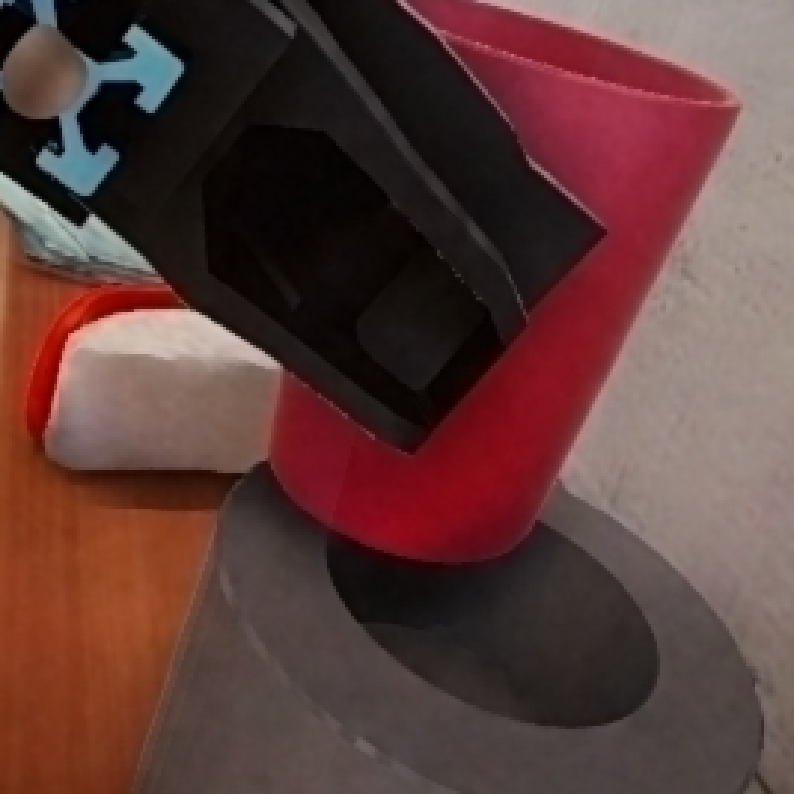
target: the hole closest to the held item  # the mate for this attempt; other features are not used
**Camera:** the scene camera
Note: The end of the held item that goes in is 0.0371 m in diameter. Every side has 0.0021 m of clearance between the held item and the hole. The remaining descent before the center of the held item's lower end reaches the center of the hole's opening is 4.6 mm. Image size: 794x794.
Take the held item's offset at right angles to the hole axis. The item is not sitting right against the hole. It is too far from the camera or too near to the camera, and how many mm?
Too far from the camera, by 6.7 mm.

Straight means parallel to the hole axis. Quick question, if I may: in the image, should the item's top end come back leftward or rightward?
It should come back 3° rightward.
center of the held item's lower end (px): [399, 480]
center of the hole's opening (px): [493, 591]
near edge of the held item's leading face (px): [360, 549]
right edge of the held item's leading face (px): [530, 532]
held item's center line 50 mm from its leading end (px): [531, 83]
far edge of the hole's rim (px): [518, 511]
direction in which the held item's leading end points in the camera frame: [-0.26, 0.87, 0.42]
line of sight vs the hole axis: 57°
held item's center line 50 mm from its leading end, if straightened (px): [556, 91]
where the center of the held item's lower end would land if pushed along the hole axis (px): [387, 510]
